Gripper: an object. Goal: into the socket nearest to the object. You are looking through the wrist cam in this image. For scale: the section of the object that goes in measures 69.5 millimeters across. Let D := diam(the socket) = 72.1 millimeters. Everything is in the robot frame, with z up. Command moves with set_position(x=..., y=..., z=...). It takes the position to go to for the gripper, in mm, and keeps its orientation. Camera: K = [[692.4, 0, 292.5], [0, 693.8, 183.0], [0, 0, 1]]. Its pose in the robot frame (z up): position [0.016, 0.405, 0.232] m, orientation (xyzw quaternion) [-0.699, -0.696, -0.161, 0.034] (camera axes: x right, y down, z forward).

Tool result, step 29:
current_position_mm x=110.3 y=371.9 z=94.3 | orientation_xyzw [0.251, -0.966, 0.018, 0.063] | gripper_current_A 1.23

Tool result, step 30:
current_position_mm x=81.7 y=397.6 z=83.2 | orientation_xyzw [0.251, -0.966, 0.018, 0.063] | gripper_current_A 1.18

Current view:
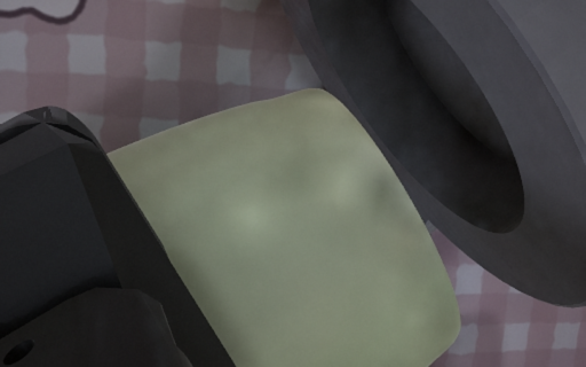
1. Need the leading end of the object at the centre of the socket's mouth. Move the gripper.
set_position(x=58.5, y=403.8, z=77.6)

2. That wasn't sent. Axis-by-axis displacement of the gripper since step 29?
x=-28.6 y=25.7 z=-11.1

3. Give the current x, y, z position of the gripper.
x=81.7 y=397.6 z=83.2
